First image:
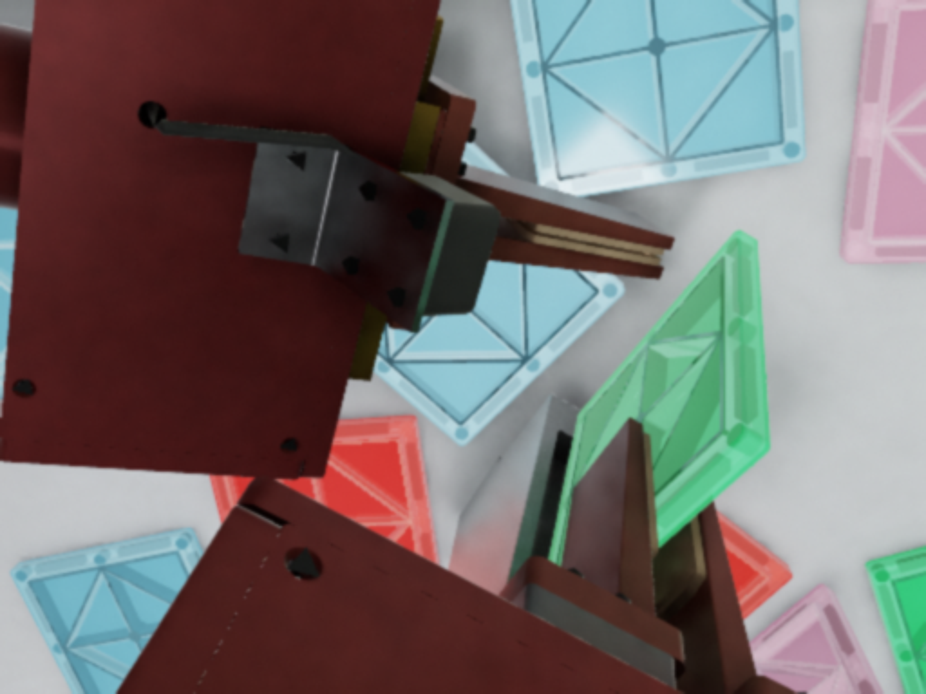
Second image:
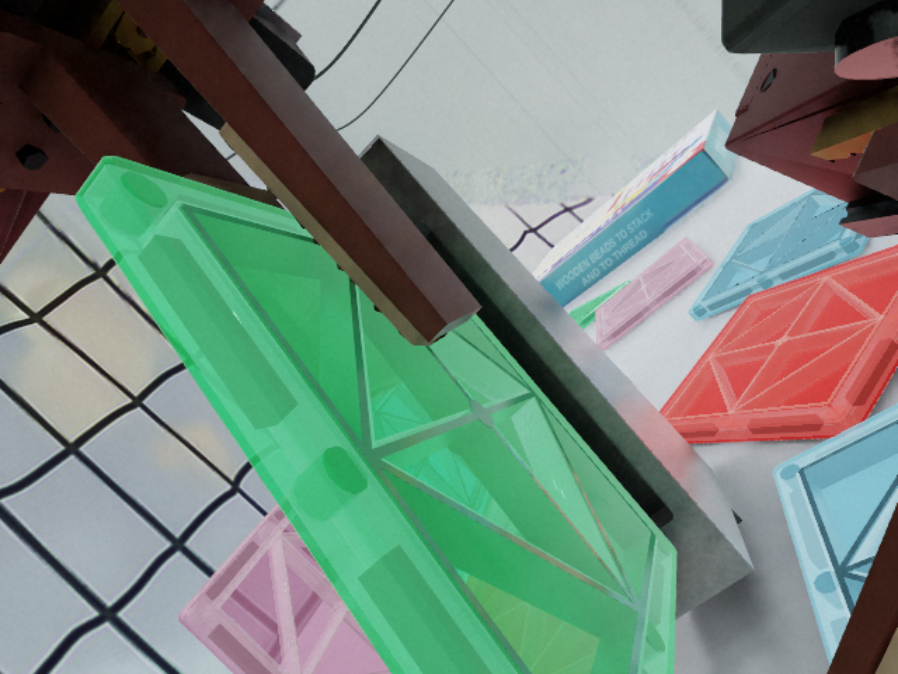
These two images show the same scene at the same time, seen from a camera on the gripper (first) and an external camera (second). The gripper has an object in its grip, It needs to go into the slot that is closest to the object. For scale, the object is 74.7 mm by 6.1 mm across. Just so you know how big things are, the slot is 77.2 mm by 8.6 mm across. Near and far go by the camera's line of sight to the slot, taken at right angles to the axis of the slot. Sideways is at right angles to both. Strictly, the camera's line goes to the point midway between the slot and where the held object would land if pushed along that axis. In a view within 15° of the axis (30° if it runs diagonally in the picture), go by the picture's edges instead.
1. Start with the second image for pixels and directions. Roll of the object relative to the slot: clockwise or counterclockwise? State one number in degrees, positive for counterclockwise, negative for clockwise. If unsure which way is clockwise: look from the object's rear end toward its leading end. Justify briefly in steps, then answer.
Across its leading end, its midline runs from (417, 265) to (663, 557)
Matched to the slot, that would run from (420, 263) to (659, 560)
So it's rolled about 1° counterclockwise
Answer: 1
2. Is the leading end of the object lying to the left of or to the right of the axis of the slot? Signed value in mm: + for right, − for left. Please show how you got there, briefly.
Leading end at (530, 400), slot at (526, 372)
Gap along the axis ≈ 3.0 mm
Pushed straight in, it lands at (533, 398)
Its miss has a component of 7.9 px right
Scale that way ≈ 4.95 px/mm
Offset = 7.9 / 4.95 = 1.6 mm
Answer: 1.6
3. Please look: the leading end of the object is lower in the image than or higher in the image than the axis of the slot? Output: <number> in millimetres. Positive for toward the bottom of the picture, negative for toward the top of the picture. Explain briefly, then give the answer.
Leading end at (530, 400), slot at (526, 372)
Gap along the axis ≈ 3.0 mm
Pushed straight in, it lands at (533, 398)
Its miss has a component of 24.8 px toward the bottom of the picture
Scale that way ≈ 4.96 px/mm
Offset = 24.8 / 4.96 = 5.0 mm
Answer: 5.0
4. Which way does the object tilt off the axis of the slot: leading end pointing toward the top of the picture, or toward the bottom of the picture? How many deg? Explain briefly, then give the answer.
Leading end at (530, 400)
50 mm back along its center line: (429, 442)
If it were straight, that would be at (447, 468)
The difference has a component of 24.1 px toward the top of the picture
At about 8.47 px/mm, that's 24.1 / 8.47 = 2.8 mm
Its rear end leans asin(2.8 / 50) = 3° that way, so its leading end points toward the bottom of the picture
Answer: 3 degrees down
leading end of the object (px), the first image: (568, 512)
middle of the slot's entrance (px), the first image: (552, 527)
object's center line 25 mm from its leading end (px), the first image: (620, 457)
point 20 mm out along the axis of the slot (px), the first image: (594, 481)
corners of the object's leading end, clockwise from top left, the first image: (577, 415), (594, 425), (556, 637), (533, 625)
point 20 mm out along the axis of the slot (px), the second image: (502, 386)
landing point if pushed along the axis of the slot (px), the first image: (562, 518)
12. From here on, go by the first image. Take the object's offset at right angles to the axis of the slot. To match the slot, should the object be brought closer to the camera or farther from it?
Closer
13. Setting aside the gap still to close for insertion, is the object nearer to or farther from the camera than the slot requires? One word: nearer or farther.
farther
